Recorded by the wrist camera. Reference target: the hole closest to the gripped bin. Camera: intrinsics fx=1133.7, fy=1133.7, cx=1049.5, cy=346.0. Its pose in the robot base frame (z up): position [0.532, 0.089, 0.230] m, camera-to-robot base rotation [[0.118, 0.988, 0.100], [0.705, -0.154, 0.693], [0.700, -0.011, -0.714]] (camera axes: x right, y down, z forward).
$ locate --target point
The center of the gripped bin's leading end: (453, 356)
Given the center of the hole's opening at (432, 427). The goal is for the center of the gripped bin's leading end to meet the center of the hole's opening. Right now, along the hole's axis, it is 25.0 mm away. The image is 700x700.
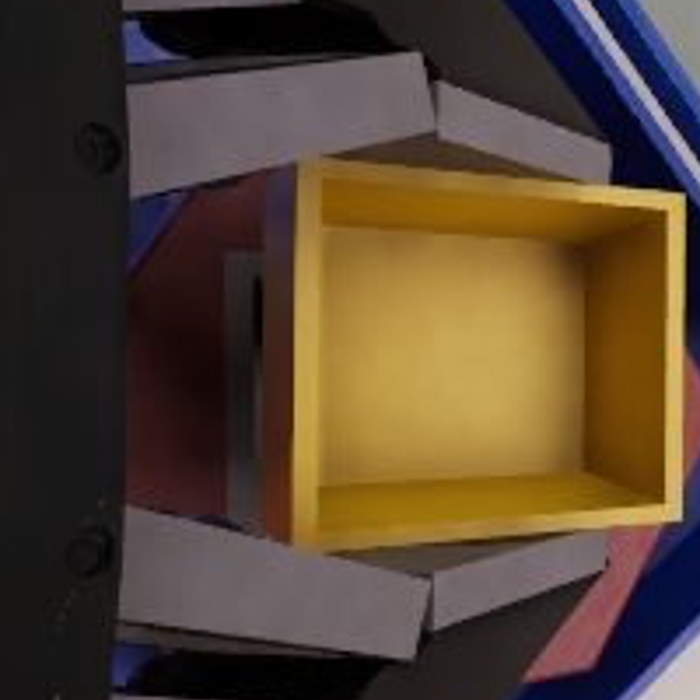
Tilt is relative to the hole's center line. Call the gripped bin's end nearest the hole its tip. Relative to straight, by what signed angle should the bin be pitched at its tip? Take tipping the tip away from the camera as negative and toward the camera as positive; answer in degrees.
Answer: +4°

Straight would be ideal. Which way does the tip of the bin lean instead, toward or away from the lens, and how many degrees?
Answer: Away from the lens, 4°

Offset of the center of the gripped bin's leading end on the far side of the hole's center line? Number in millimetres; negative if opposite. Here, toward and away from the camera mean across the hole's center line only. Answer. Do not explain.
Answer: -5.3

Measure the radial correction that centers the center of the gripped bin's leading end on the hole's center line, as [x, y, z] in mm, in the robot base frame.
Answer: [12.0, 2.4, 0.0]

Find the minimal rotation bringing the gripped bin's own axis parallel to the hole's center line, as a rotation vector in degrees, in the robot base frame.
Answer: [-4, 0, 0]

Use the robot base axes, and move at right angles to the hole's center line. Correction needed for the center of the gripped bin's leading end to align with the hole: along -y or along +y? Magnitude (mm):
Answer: +y, 2.4 mm
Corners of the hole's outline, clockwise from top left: (252, 274), (578, 284), (581, 554), (256, 598)
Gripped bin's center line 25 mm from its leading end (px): (502, 355)
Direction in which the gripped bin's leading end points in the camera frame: [-0.65, 0.01, 0.76]
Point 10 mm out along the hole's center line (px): (451, 429)
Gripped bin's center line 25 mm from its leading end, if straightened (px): (515, 355)
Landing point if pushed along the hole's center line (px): (403, 357)
